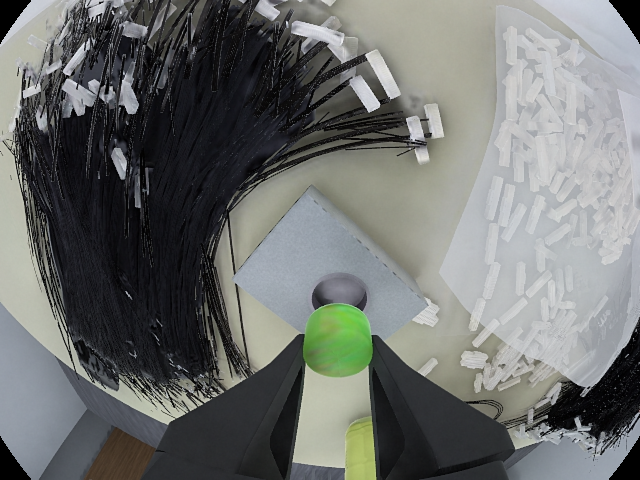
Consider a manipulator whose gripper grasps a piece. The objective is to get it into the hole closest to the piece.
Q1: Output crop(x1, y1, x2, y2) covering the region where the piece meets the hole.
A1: crop(250, 250, 390, 390)
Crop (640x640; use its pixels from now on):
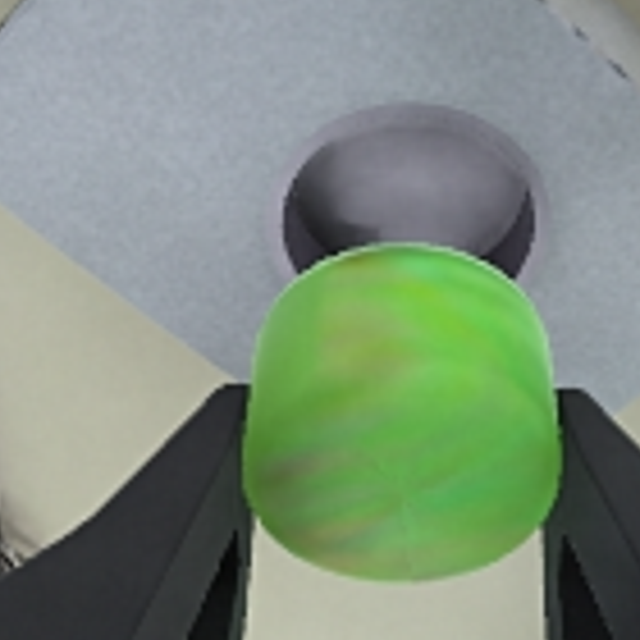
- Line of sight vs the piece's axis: 41 deg
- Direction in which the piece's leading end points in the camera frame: [0.06, -0.36, 0.93]
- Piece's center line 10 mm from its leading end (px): x=401, y=424
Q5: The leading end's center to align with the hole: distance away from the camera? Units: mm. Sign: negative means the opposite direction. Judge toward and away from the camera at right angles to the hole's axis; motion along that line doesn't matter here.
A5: 2.0
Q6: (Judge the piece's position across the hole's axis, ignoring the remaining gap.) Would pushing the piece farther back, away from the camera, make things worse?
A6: No
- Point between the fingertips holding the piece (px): x=400, y=434
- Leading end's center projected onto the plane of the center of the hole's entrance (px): x=402, y=216
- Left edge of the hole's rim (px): x=281, y=229
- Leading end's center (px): x=401, y=358
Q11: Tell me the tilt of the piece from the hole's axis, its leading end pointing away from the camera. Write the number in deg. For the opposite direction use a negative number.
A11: -1
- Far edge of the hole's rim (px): x=408, y=329
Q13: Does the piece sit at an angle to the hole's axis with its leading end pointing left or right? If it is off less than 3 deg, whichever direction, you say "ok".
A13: ok
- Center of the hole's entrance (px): x=408, y=229
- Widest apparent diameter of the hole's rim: 253 px
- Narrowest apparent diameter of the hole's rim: 211 px
